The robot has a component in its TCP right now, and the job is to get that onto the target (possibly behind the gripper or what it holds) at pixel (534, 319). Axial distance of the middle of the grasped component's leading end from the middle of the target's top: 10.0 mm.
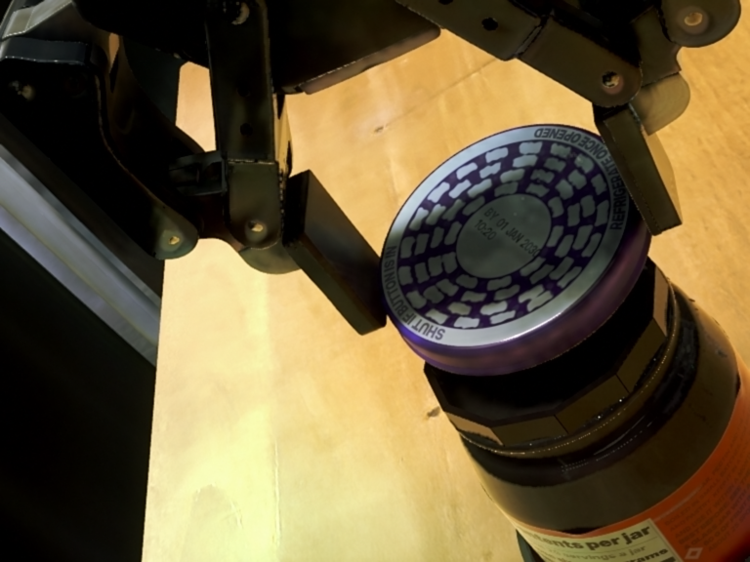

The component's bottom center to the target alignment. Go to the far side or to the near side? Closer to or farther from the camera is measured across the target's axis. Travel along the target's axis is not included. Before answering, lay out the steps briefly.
Bottom at [515, 253], target at [534, 319]
Gap along the axis ≈ 10.0 mm
Pushed straight on, it lands at [535, 280]
Its miss has a component of 31.8 px to the far side
Scale that way ≈ 2.72 px/mm
Offset = 31.8 / 2.72 = 11.7 mm
Final answer: Near side
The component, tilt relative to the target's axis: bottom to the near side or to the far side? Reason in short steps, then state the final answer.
If it were straight, the component would be seen about 52° from end-on
It's seen about 44° from end-on
Its back end leans 52 - 44 = 8° to the near side, so its bottom points to the far side
Final answer: Far side
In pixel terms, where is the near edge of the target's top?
[588, 396]
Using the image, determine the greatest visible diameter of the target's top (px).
257
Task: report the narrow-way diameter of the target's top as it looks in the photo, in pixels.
168
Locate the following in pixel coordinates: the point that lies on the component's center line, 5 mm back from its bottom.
[507, 241]
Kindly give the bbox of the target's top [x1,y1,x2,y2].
[423, 223, 655, 426]
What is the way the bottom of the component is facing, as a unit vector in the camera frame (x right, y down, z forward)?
[0.49, 0.55, 0.68]
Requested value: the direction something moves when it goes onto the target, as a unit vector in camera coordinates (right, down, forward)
[0.53, 0.63, 0.57]
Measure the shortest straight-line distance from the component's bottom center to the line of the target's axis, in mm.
12.9
